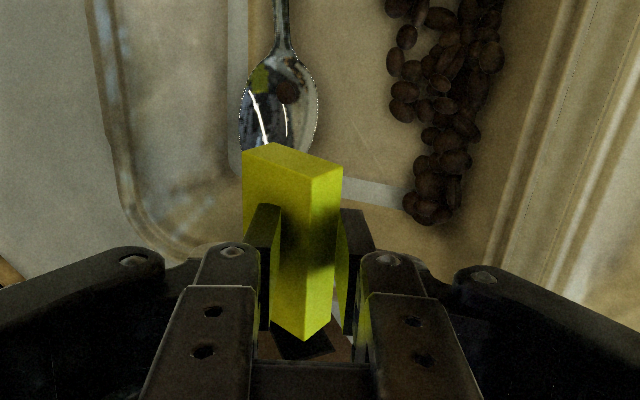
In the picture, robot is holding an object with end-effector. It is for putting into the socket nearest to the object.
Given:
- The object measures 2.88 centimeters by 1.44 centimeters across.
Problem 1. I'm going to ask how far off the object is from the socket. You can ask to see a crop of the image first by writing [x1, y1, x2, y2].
[120, 60, 460, 400]
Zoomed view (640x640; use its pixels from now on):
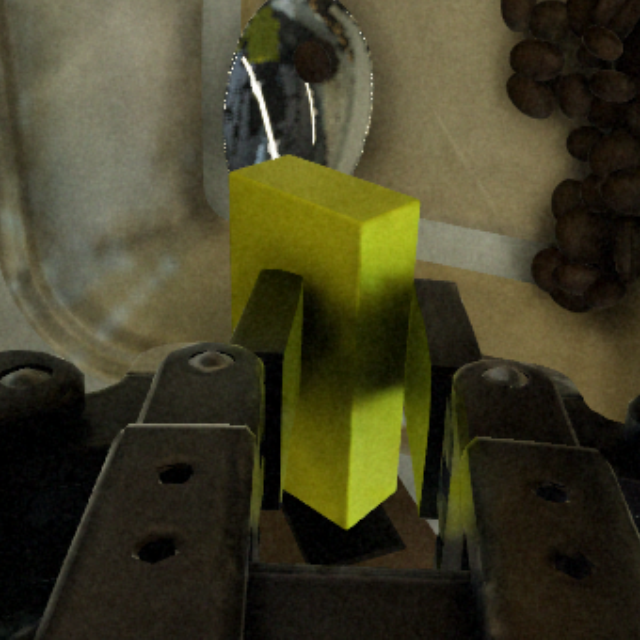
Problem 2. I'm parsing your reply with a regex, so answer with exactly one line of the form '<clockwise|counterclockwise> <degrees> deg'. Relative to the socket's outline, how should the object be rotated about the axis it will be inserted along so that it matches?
clockwise 27.8 deg
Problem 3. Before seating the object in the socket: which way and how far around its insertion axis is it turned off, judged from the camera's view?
counterclockwise 27.8°
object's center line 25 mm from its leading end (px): (317, 363)
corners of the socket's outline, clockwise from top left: (264, 462), (341, 444), (400, 544), (312, 569)
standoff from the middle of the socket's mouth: 20 mm
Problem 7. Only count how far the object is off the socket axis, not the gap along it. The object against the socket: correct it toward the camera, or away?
away
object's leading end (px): (314, 474)
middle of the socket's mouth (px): (328, 501)
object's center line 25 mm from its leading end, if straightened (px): (316, 364)
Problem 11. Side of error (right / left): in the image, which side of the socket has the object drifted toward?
Left
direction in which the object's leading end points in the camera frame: [-0.06, 0.90, 0.44]
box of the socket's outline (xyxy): [264, 444, 400, 569]
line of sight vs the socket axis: 46.7°
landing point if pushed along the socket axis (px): (312, 552)
